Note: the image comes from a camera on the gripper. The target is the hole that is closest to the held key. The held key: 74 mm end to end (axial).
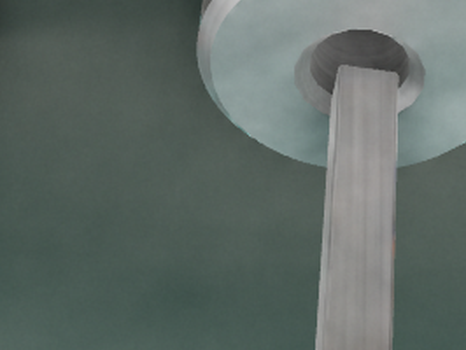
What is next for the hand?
It's lined up and straight, so push it straight in.
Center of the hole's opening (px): (359, 77)
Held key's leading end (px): (364, 85)
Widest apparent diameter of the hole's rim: 122 px
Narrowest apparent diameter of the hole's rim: 85 px
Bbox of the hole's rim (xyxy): [298, 32, 420, 118]
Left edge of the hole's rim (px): (298, 75)
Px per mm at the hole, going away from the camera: 5.2
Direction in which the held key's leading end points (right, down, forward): [0.04, -0.87, 0.50]
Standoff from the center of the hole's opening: 1.2 mm
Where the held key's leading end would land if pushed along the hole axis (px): (364, 79)
